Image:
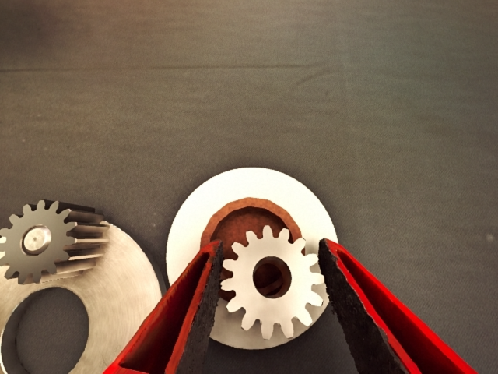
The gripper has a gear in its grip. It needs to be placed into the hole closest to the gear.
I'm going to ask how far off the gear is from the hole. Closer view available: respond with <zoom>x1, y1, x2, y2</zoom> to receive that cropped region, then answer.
<zoom>130, 144, 360, 374</zoom>
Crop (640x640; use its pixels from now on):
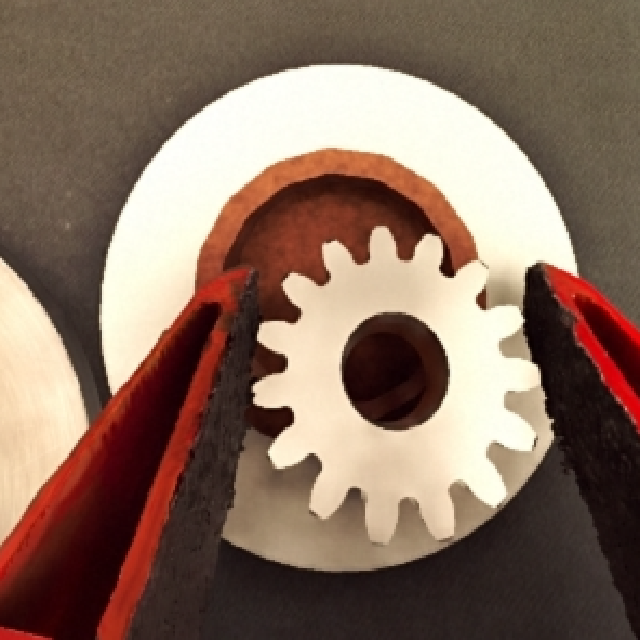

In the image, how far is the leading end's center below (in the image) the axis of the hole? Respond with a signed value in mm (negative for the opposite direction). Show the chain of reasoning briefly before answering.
Leading end at (384, 375), hole at (338, 292)
Gap along the axis ≈ 5.5 mm
Pushed straight in, it lands at (382, 370)
Its miss has a component of 77.5 px toward the bottom of the picture
Scale that way ≈ 5.37 px/mm
Offset = 77.5 / 5.37 = 14.4 mm
Answer: 14.4

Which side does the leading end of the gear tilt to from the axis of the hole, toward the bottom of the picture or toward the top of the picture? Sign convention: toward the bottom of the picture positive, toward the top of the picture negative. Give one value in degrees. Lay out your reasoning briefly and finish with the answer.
Leading end at (384, 375)
20 mm back along its center line: (392, 370)
If it were straight, that would be at (392, 402)
The difference has a component of 31.0 px toward the top of the picture
At about 7.14 px/mm, that's 31.0 / 7.14 = 4.3 mm
Its tail end leans asin(4.3 / 20) = 12° that way, so its leading end points toward the bottom of the picture
Answer: 12

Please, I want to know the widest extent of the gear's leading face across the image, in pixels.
253

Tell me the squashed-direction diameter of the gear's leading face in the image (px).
226

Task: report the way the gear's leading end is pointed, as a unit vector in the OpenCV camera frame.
[0.03, 0.45, 0.89]

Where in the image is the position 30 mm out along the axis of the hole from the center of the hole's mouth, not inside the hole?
(334, 303)
